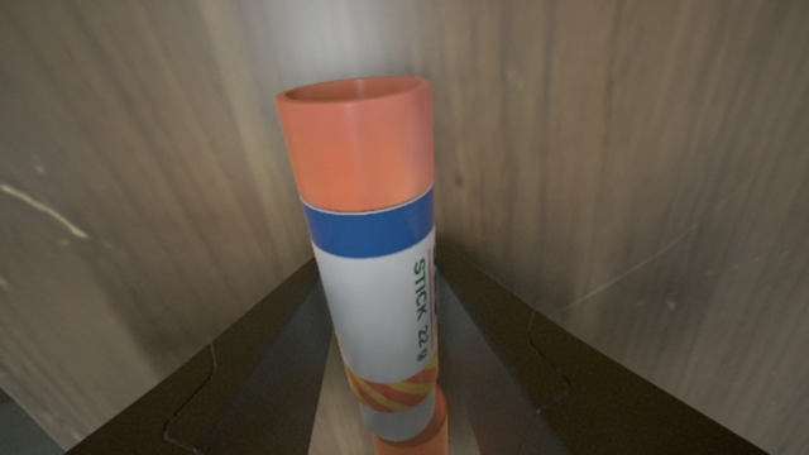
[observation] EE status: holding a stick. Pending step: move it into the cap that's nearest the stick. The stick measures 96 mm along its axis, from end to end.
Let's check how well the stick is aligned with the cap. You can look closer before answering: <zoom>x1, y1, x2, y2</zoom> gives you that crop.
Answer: <zoom>180, 5, 630, 455</zoom>
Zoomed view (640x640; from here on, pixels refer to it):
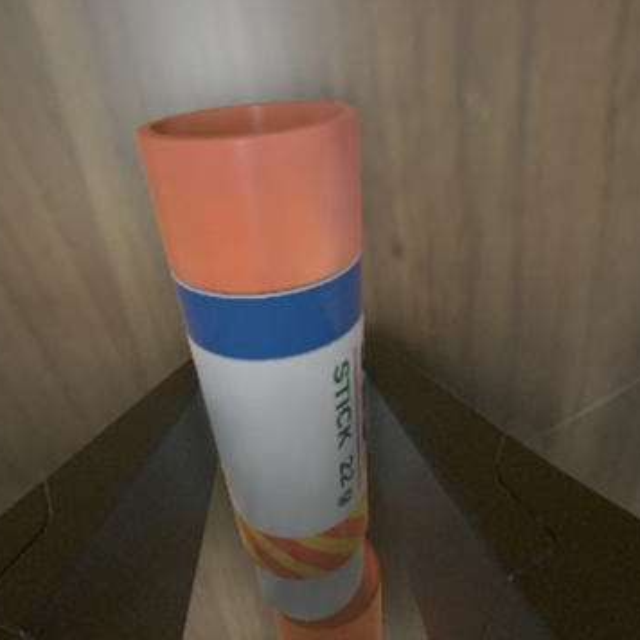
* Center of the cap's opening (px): (323, 570)
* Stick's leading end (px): (310, 563)
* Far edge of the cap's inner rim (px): (317, 525)
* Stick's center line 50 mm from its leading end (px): (287, 401)
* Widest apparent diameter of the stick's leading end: 109 px
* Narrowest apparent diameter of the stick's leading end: 102 px
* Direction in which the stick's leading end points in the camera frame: [0.07, 0.85, 0.53]
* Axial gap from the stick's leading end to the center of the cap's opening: 5.9 mm
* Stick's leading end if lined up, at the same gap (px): (321, 554)
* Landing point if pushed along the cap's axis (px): (312, 579)
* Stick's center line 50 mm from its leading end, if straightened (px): (287, 386)
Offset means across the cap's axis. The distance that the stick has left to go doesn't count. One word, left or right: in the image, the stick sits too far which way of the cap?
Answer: left
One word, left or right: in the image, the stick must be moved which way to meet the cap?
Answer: right
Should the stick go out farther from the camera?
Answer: Yes
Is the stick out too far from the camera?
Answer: No
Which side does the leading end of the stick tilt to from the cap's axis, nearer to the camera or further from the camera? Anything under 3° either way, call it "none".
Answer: Further
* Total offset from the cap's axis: 3.4 mm
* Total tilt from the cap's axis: 5°
